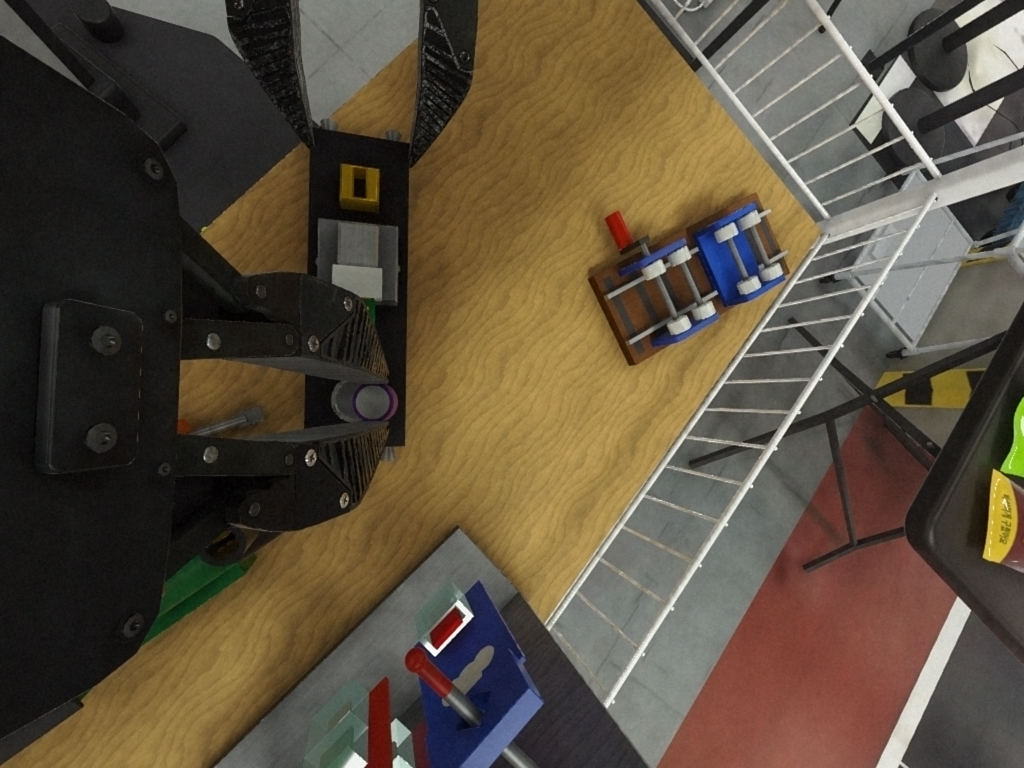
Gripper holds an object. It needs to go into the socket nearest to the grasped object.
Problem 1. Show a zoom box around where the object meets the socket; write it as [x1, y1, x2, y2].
[310, 320, 460, 470]
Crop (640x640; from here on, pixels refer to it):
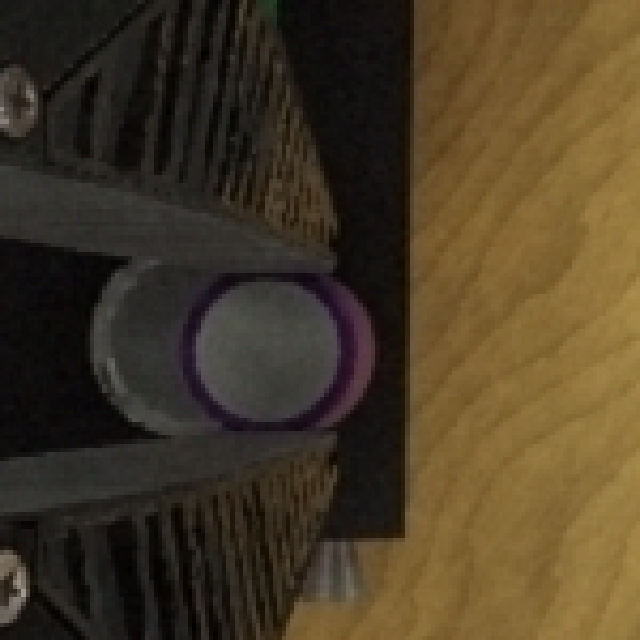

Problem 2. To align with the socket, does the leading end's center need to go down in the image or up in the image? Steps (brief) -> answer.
Leading end at (291, 351), socket at (197, 338)
Gap along the axis ≈ 15.8 mm
Pushed straight in, it lands at (289, 348)
Its miss has a component of 10.4 px down in the image
Scale that way ≈ 8.72 px/mm
Offset = 10.4 / 8.72 = 1.2 mm
So: Up

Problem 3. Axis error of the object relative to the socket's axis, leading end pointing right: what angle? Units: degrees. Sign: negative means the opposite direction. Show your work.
Leading end at (291, 351)
10 mm back along its center line: (267, 350)
If it were straight, that would be at (292, 353)
The difference has a component of 25.3 px left
At about 10.15 px/mm, that's 25.3 / 10.15 = 2.5 mm
Its tail end leans asin(2.5 / 10) = 14° that way, so its leading end points right
So: 14

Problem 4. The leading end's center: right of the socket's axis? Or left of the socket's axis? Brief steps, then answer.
Leading end at (291, 351), socket at (197, 338)
Gap along the axis ≈ 15.8 mm
Pushed straight in, it lands at (289, 348)
Its miss has a component of 92.4 px right
Scale that way ≈ 9.14 px/mm
Offset = 92.4 / 9.14 = 10.1 mm
So: Right
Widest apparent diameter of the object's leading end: 169 px
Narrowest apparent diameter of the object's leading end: 165 px
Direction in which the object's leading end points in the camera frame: [-0.04, 0.05, 1.00]
